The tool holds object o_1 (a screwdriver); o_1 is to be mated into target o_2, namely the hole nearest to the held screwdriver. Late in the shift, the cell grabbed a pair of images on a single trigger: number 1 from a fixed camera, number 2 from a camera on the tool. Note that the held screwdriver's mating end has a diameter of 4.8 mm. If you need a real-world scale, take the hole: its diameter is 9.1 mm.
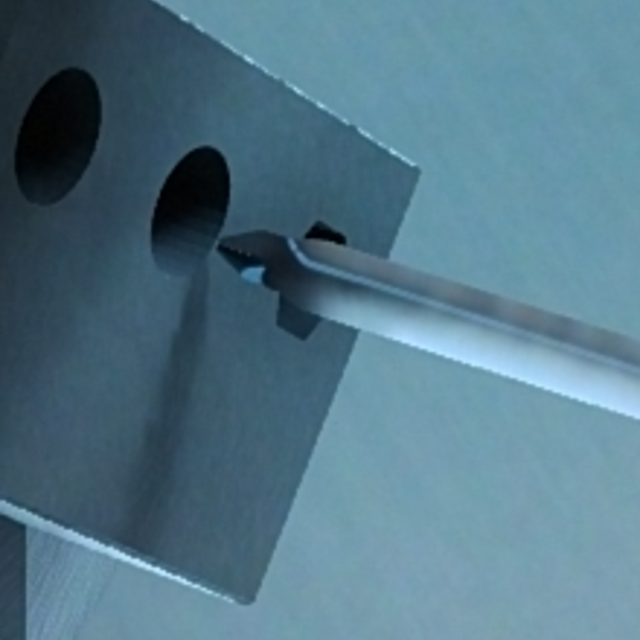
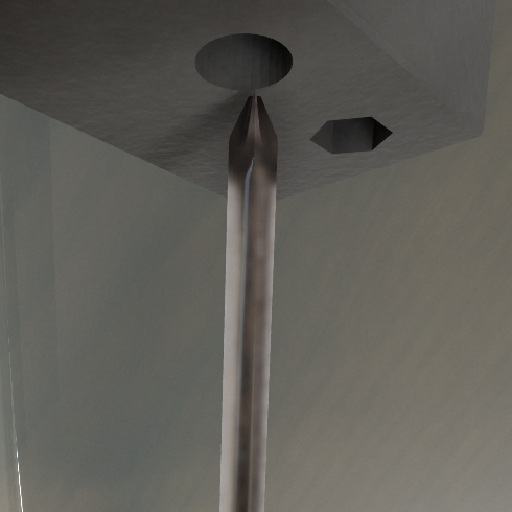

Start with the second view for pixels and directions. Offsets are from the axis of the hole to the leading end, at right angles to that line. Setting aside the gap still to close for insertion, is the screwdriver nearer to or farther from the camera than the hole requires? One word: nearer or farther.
farther

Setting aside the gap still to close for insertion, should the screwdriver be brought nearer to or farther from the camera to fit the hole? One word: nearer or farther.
nearer

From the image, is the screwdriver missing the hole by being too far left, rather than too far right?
No

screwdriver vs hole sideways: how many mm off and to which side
1.1 mm, right

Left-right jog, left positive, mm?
1.1 mm
